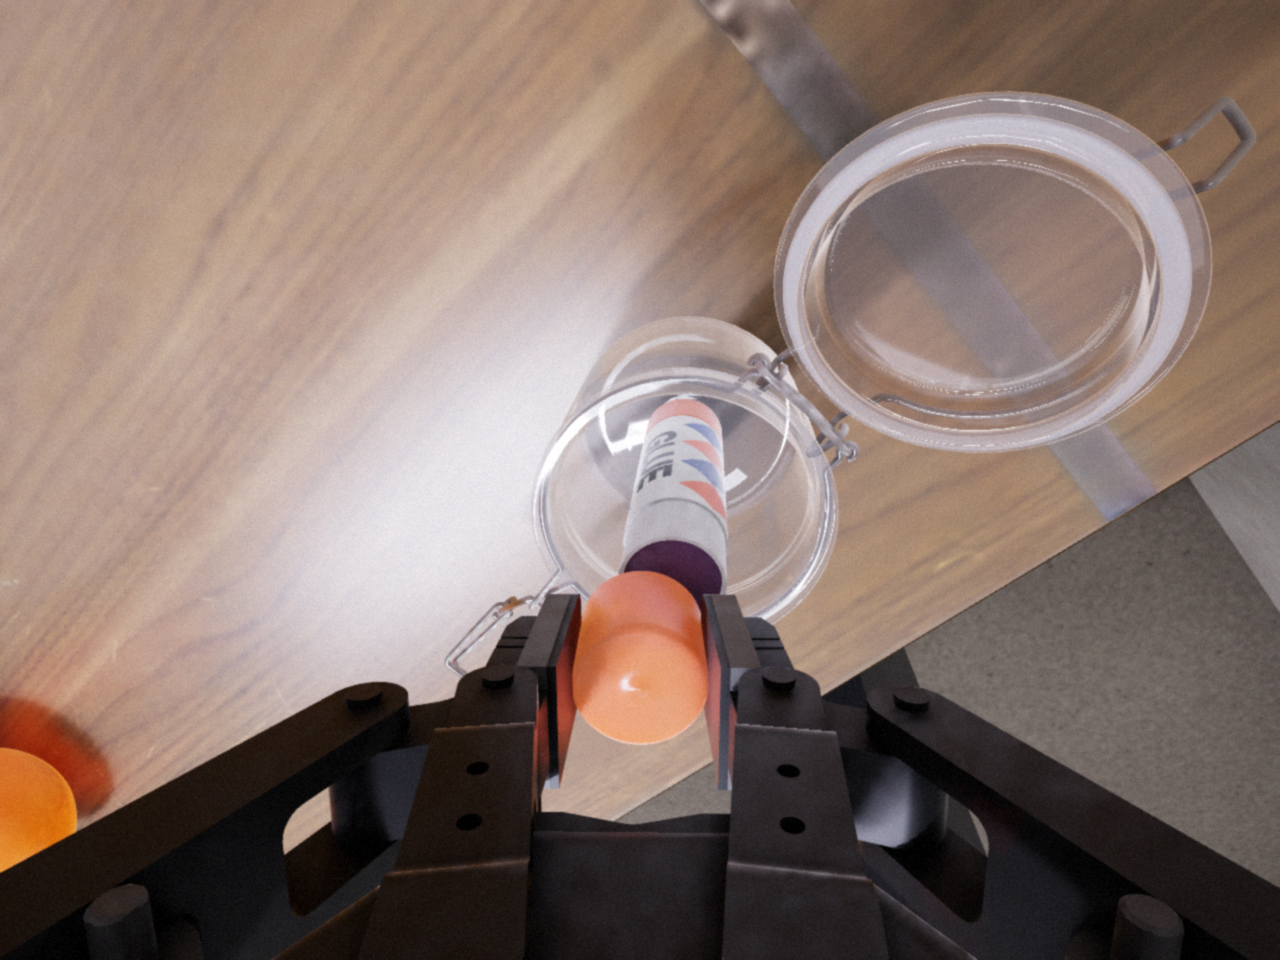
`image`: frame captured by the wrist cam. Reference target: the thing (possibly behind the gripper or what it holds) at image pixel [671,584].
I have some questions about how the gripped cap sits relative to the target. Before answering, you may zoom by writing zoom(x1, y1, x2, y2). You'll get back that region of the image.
zoom(490, 430, 800, 740)
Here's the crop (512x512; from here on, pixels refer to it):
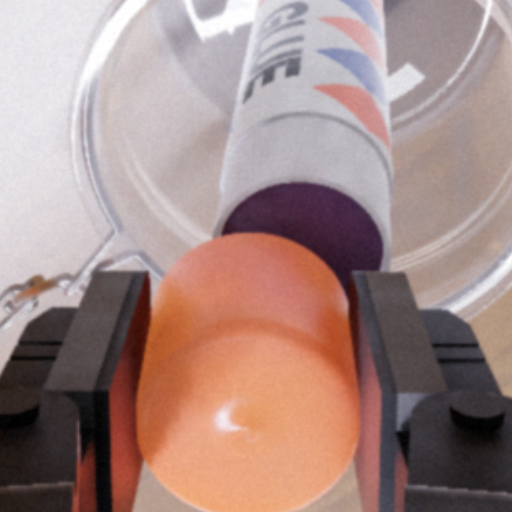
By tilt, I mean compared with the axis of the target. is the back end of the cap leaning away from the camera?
no
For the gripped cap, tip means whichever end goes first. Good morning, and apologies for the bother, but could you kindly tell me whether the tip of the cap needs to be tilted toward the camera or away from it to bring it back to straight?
Toward
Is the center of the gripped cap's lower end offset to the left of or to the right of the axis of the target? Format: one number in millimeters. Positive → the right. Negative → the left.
-5.8
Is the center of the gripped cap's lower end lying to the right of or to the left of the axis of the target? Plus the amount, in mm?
left, 5.8 mm
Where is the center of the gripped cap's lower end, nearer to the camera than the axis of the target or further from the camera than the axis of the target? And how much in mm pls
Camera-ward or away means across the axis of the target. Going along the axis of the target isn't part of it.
further, 7.2 mm
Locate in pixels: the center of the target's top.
x=300, y=255
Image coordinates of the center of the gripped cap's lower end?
x=250, y=323
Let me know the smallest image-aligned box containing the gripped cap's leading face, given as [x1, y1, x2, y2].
[151, 232, 350, 410]
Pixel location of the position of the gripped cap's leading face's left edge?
x=150, y=314
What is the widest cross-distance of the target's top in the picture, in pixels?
181 px
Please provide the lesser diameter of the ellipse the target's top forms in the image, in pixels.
152 px
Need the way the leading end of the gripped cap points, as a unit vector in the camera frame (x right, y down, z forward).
[0.01, -0.30, 0.96]
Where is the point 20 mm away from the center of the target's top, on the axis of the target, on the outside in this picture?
x=293, y=343
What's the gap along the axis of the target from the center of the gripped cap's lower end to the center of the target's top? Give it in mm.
7.1 mm
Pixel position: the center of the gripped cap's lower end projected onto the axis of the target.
x=298, y=284
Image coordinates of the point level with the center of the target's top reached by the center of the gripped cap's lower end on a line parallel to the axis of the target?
x=254, y=293
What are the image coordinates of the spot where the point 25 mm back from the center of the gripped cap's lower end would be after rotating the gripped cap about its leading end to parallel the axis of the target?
x=233, y=450
